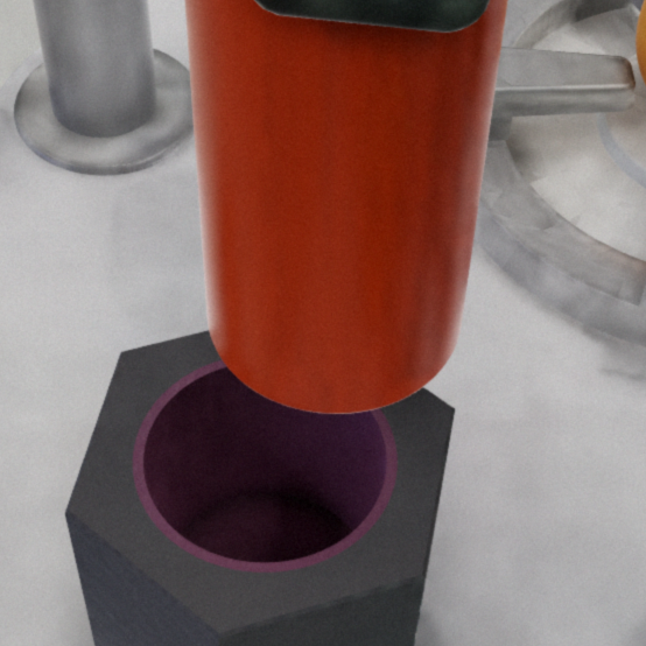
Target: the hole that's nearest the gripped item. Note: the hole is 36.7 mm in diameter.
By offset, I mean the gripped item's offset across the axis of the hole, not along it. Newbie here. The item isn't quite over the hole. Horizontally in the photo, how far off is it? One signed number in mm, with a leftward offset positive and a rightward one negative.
-10 mm

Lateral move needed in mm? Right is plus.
-10 mm

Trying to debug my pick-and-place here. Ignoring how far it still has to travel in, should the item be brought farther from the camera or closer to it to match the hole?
Closer
